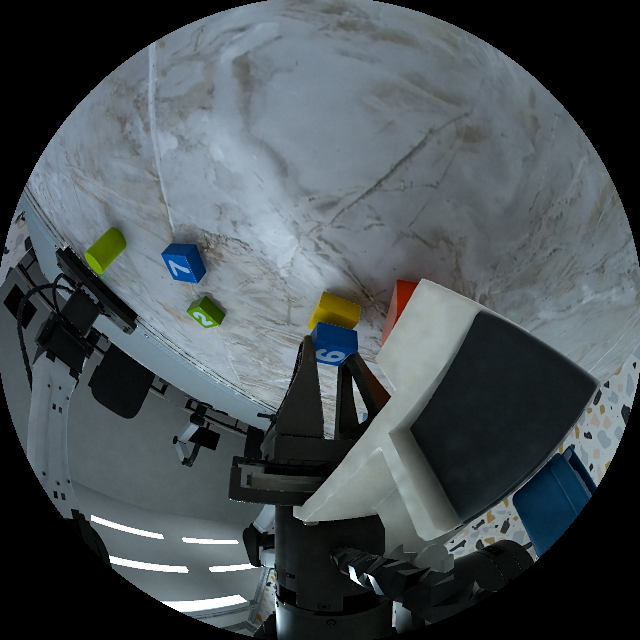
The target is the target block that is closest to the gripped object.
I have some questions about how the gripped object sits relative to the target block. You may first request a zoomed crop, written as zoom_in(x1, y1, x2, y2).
zoom_in(290, 280, 390, 380)
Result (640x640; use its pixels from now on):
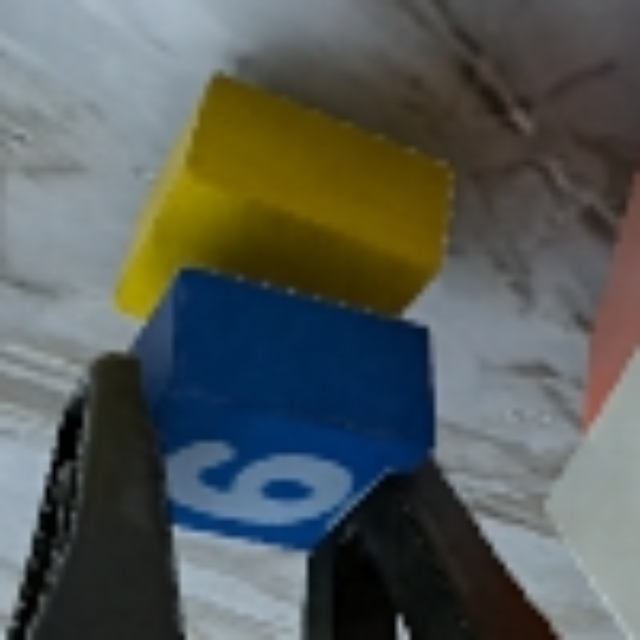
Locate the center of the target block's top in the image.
(266, 294)
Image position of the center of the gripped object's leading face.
(258, 360)
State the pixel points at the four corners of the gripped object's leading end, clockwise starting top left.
(180, 256), (435, 321), (323, 444), (96, 394)
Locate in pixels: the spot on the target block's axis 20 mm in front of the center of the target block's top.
(229, 452)
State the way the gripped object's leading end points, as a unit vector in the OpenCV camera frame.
[0.04, -0.80, 0.60]
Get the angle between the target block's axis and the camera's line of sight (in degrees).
55°
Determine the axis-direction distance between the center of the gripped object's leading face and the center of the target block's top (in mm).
6 mm
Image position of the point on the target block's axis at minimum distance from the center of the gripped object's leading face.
(255, 342)
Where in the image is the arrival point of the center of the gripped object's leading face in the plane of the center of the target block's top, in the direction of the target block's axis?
(269, 311)
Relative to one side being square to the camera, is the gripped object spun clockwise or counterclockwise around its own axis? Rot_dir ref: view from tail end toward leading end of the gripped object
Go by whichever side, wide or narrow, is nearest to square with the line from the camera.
clockwise
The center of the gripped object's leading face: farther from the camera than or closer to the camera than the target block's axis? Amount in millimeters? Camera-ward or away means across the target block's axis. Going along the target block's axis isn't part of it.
farther, 3 mm
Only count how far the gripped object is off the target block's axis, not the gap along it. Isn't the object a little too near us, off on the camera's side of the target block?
No
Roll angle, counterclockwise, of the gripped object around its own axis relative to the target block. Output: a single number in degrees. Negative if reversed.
-2
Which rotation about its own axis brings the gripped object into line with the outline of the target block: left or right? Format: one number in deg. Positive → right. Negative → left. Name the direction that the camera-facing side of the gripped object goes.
-2
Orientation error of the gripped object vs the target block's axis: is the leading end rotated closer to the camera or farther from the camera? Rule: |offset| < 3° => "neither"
neither
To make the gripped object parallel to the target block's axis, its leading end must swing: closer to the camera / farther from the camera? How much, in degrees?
closer, 1°
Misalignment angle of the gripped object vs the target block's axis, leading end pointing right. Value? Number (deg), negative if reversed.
-10
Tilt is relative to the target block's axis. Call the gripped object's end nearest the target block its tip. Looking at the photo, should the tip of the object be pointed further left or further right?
It should be pointed further right.
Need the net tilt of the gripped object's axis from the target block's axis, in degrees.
10°
